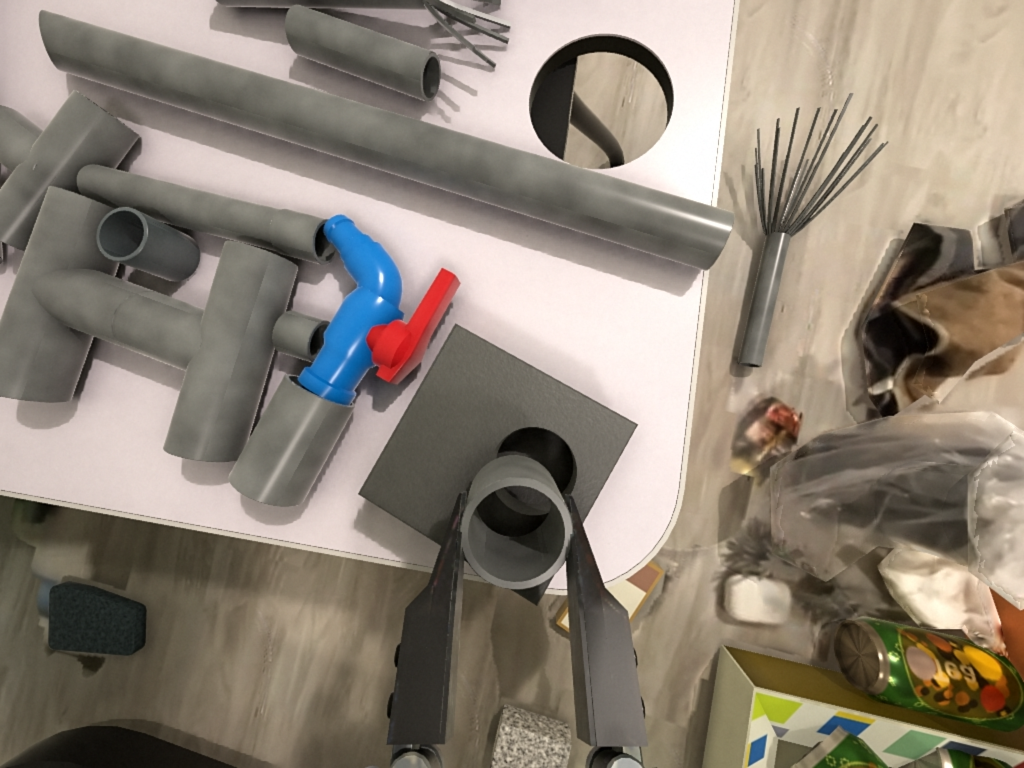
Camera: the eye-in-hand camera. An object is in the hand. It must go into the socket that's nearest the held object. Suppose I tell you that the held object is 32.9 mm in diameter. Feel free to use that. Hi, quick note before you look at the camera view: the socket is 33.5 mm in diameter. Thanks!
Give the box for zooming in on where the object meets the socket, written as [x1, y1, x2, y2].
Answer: [410, 390, 680, 660]
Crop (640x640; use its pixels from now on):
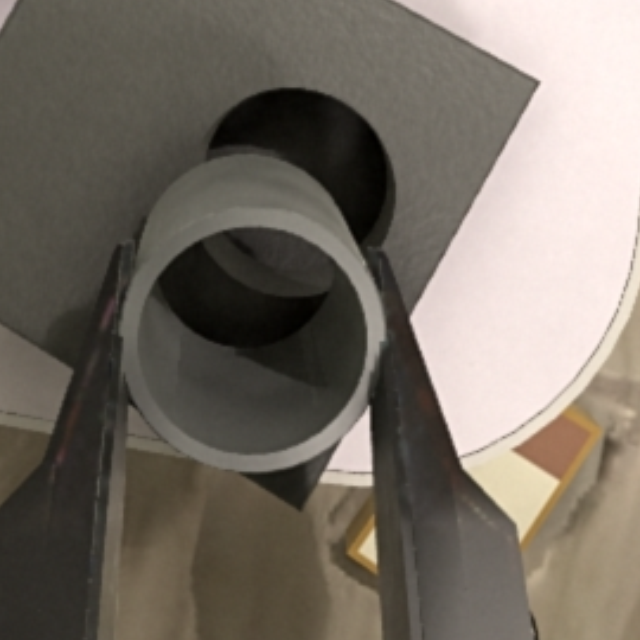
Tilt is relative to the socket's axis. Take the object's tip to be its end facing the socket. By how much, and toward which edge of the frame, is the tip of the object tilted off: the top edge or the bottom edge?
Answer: 5.4° toward the top edge
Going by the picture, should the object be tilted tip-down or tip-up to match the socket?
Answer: tip-down
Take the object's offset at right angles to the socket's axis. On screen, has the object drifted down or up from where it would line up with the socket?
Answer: Down
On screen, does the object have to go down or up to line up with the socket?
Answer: Up
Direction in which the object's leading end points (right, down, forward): [-0.02, -0.02, 1.00]
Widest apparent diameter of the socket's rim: 211 px
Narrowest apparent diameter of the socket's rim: 205 px
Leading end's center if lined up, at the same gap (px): (290, 196)
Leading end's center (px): (245, 258)
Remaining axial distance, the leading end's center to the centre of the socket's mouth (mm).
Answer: Unclear from nearly end-on: about 4 to 21 mm. A look from the side would settle it.
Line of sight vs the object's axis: 17.1°
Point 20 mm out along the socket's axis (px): (287, 211)
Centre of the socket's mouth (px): (291, 191)
